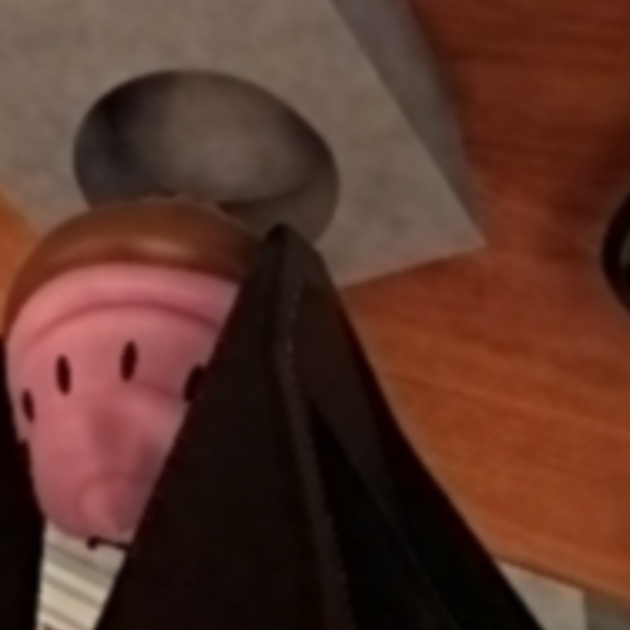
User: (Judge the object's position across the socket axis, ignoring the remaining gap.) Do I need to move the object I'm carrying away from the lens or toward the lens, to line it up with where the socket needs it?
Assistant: I need to move it toward the lens.

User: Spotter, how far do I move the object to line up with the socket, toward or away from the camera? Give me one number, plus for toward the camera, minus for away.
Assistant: +5.8 mm

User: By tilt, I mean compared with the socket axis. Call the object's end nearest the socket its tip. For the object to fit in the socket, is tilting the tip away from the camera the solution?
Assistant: No
